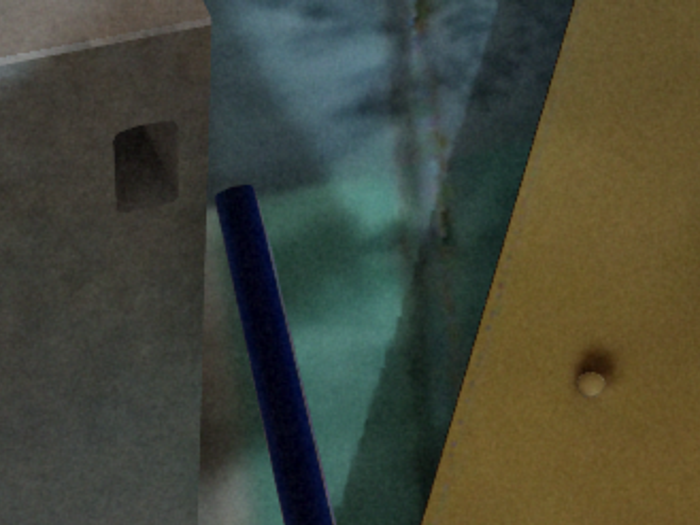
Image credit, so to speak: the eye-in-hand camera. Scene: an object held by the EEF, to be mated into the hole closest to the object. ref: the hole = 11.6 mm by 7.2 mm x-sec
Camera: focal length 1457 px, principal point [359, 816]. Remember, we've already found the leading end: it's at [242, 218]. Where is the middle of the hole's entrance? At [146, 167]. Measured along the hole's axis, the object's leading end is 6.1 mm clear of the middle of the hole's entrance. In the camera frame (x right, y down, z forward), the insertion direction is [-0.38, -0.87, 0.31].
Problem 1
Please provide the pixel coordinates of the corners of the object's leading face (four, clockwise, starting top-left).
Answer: [212, 191], [252, 179], [270, 244], [232, 255]
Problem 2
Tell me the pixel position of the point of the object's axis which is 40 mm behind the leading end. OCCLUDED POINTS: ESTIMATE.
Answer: [303, 492]
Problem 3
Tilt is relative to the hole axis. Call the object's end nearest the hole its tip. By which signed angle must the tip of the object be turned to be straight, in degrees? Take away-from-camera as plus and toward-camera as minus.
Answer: -11°
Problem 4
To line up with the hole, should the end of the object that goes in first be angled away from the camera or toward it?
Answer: toward
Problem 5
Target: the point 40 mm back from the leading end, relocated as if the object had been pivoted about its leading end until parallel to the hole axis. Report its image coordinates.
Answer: [383, 510]
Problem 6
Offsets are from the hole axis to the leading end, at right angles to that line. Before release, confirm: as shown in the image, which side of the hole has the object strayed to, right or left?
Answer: Right
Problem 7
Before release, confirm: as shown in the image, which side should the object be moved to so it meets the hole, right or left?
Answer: Left
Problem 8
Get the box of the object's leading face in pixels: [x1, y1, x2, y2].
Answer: [212, 179, 270, 255]
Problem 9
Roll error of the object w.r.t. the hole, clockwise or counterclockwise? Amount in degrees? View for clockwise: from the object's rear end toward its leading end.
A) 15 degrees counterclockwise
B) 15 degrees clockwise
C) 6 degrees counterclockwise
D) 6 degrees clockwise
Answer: A
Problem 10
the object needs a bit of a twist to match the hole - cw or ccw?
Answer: cw
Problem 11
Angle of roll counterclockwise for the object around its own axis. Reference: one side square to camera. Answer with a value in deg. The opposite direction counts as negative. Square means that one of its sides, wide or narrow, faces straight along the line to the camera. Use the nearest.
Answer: +4
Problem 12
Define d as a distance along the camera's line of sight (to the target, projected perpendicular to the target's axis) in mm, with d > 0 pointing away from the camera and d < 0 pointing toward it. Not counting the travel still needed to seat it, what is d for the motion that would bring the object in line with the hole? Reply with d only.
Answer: -7
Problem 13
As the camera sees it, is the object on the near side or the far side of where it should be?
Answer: the far side
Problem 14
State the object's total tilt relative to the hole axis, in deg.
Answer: 15 degrees
